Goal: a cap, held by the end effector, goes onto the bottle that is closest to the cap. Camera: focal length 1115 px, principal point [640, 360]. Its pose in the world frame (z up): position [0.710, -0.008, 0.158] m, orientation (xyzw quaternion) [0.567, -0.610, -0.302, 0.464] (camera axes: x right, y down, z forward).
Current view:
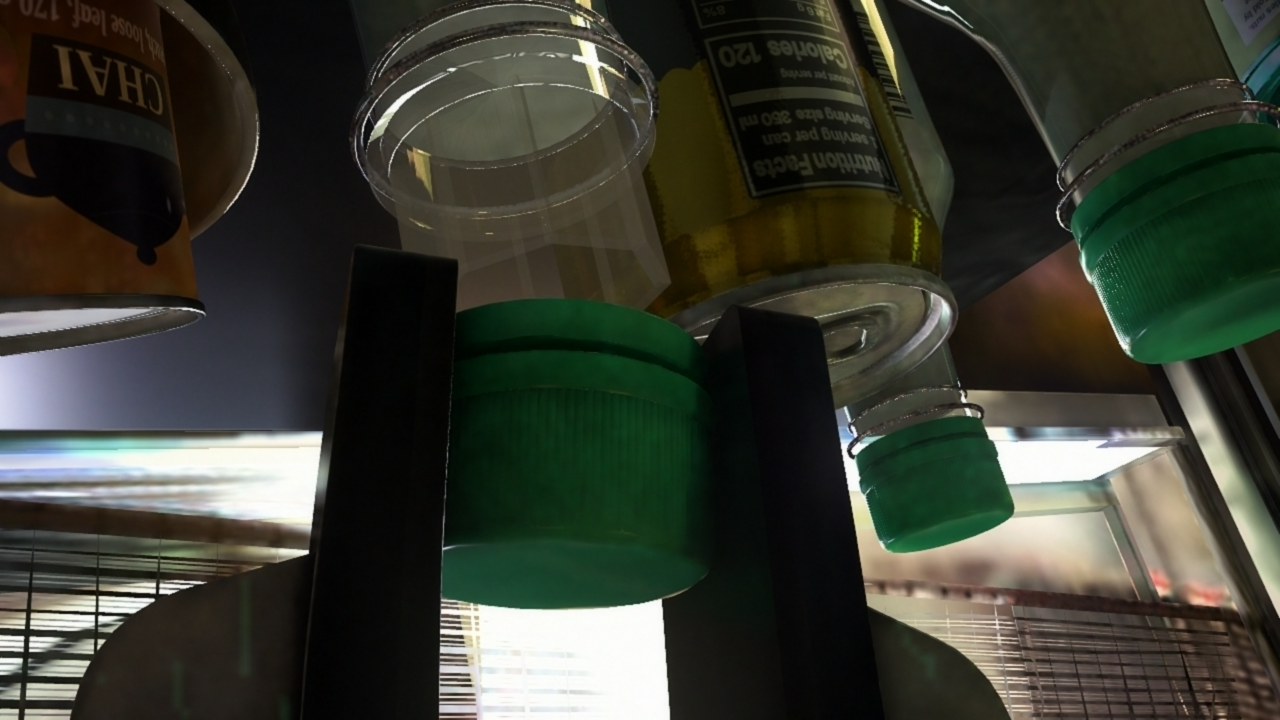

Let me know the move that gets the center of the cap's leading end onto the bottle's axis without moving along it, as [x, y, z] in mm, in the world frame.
[5.5, 0.4, 0.0]
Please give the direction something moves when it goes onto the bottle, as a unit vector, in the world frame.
[0.00, 0.00, -1.00]
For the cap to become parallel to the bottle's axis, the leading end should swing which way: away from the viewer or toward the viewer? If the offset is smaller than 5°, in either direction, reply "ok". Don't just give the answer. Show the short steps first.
If it were straight, the cap would be seen about 67° from end-on
It's seen about 66° from end-on
Its rear end leans 67 - 66 = 1° toward the viewer, so its leading end points away from the viewer
Answer: ok
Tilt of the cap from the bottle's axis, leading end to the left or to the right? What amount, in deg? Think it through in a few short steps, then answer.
Leading end at [558, 365]
10 mm back along its center line: [556, 478]
If it were straight, that would be at [583, 476]
The difference has a component of 26.7 px to the left
At about 12.43 px/mm, that's 26.7 / 12.43 = 2.1 mm
Its rear end leans asin(2.1 / 10) = 12° that way, so its leading end points to the right
Answer: Right, 12°
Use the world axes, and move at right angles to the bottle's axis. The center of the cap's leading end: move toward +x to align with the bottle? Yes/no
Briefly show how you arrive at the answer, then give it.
Move to the right ≈ 0.1 mm, along [0.09, -1.00, 0.00]
Move away from the viewer ≈ -5.5 mm, along [-1.00, -0.09, 0.00]
x: 0.1 × 0.09 + -5.5 × -1.0 = 5.5 mm
Answer: Yes
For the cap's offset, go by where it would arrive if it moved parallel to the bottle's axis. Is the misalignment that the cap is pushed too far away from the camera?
Yes
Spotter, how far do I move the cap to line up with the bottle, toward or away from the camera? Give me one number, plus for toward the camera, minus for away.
+5.5 mm
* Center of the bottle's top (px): [545, 301]
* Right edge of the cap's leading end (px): [707, 363]
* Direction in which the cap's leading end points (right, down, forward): [-0.01, -0.91, 0.42]
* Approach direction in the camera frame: [-0.22, -0.89, 0.39]
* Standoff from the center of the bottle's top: 3.4 mm
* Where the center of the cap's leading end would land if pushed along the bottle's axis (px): [550, 329]
